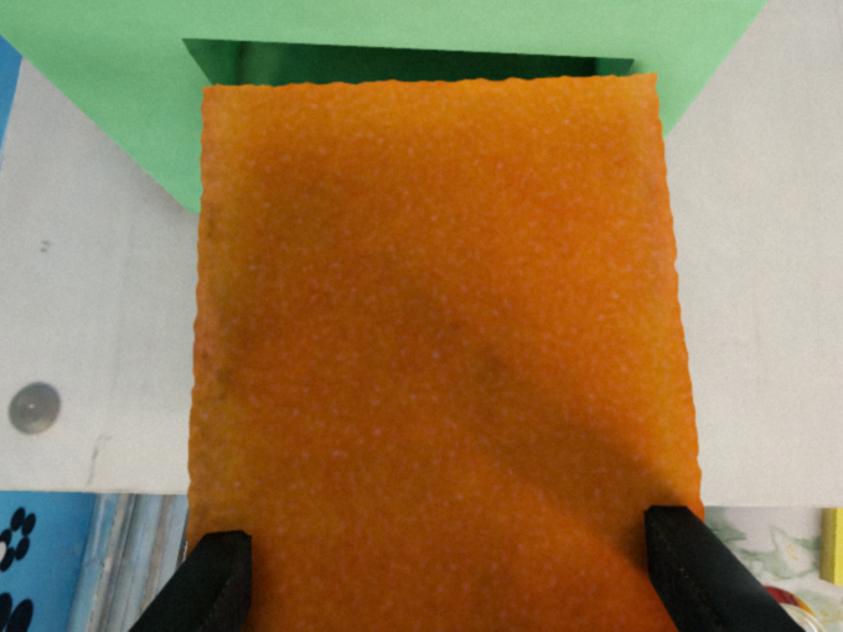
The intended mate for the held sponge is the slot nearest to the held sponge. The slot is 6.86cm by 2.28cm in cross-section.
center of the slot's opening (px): [411, 87]
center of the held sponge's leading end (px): [431, 106]
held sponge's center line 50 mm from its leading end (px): [443, 420]
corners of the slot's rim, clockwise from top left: [180, 37], [635, 57], [600, 127], [227, 111]
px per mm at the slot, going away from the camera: 3.1
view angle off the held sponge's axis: 66.5°
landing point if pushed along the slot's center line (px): [432, 82]
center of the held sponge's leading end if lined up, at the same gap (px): [409, 111]

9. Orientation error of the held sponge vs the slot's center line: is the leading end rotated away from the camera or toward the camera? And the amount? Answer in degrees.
toward, 4.7°

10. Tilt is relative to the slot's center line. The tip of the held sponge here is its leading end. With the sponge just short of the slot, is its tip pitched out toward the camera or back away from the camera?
Out toward the camera

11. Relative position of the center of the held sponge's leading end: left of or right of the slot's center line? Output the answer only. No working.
right

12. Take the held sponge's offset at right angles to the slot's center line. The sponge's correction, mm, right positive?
-4 mm

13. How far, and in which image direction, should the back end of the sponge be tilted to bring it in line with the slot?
4.7° to the left

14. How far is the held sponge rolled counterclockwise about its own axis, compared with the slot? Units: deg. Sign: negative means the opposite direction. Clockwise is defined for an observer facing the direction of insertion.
0.2

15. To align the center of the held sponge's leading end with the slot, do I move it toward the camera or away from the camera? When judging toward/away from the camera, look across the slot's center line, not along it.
away

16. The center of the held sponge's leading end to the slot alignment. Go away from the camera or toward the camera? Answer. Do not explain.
away
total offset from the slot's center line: 0.004 m
